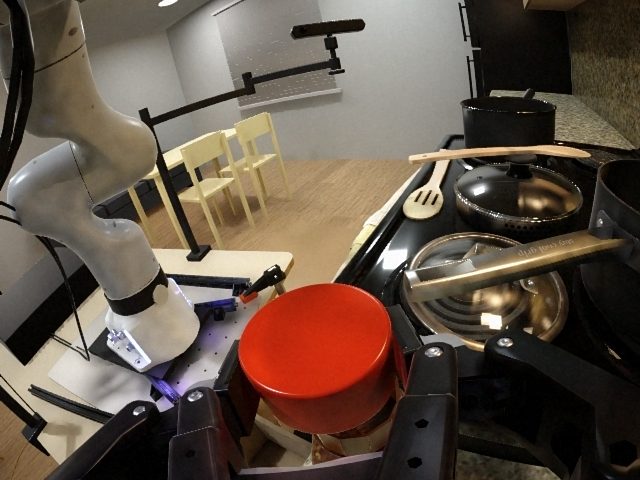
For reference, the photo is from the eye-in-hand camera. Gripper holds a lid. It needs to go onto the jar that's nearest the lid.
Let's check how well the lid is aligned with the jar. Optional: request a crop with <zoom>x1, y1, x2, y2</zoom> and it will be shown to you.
<zoom>230, 270, 440, 480</zoom>
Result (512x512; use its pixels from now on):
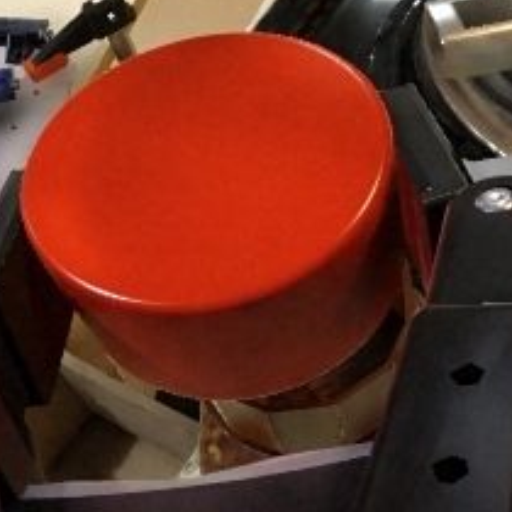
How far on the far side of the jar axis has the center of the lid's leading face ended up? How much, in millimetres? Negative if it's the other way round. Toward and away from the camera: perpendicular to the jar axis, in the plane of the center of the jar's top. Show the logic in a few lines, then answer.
Bottom at [238, 259], jar at [295, 304]
Gap along the axis ≈ 30.1 mm
Pushed straight on, it lands at [267, 340]
Its miss has a component of 26.5 px towards the camera
Scale that way ≈ 4.18 px/mm
Offset = 26.5 / 4.18 = 6.3 mm
Answer: -6.3
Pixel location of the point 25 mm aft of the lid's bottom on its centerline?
[203, 165]
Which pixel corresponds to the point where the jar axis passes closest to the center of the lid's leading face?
[271, 218]
